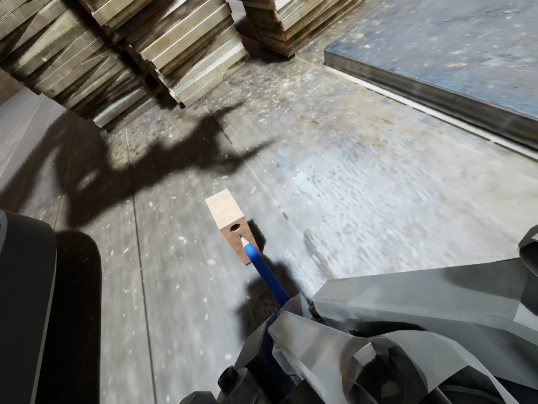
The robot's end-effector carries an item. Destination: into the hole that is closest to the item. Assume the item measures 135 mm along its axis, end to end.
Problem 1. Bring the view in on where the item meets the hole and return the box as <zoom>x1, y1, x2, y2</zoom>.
<zoom>190, 200, 290, 300</zoom>
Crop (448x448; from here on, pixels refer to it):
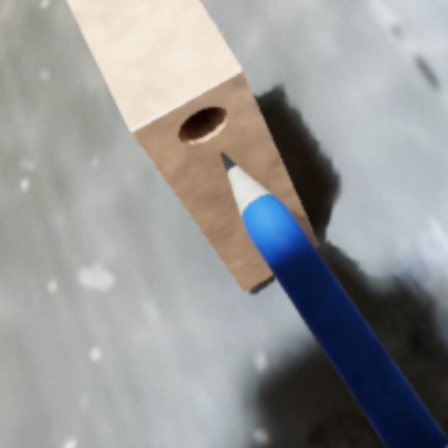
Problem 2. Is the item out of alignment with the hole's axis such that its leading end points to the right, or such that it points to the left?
left
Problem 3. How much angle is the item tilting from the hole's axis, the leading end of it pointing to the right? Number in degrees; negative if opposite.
-4
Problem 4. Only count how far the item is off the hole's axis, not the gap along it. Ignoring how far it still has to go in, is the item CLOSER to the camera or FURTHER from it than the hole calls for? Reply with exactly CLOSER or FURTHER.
FURTHER
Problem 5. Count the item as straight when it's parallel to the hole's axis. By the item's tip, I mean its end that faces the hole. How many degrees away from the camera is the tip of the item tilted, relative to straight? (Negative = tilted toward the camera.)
-2°
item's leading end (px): (221, 153)
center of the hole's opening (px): (203, 125)
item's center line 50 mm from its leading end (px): (398, 415)
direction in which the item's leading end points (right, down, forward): [-0.57, -0.63, 0.53]
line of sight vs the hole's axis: 56 degrees
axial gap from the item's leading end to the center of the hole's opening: 0.1 mm
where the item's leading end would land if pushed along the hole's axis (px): (221, 152)
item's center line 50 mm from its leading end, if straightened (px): (375, 429)
